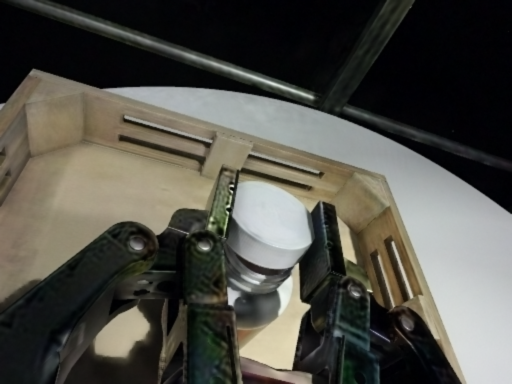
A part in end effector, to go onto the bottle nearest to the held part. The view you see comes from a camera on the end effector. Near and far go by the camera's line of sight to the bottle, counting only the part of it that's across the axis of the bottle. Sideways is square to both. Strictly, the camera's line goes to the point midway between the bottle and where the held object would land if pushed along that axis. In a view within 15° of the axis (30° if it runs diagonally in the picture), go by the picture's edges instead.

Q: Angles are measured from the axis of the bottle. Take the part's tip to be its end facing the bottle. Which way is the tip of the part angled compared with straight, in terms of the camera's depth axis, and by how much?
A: Toward the camera, 10.2°
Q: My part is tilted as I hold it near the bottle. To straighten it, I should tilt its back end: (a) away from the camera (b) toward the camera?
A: b
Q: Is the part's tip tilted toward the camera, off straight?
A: Yes.
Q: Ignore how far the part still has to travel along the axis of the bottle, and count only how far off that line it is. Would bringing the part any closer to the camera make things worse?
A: Yes
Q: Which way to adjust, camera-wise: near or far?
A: Far.
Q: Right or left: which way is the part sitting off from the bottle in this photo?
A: left
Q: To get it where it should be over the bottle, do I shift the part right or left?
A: right
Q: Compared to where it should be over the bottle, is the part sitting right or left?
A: left
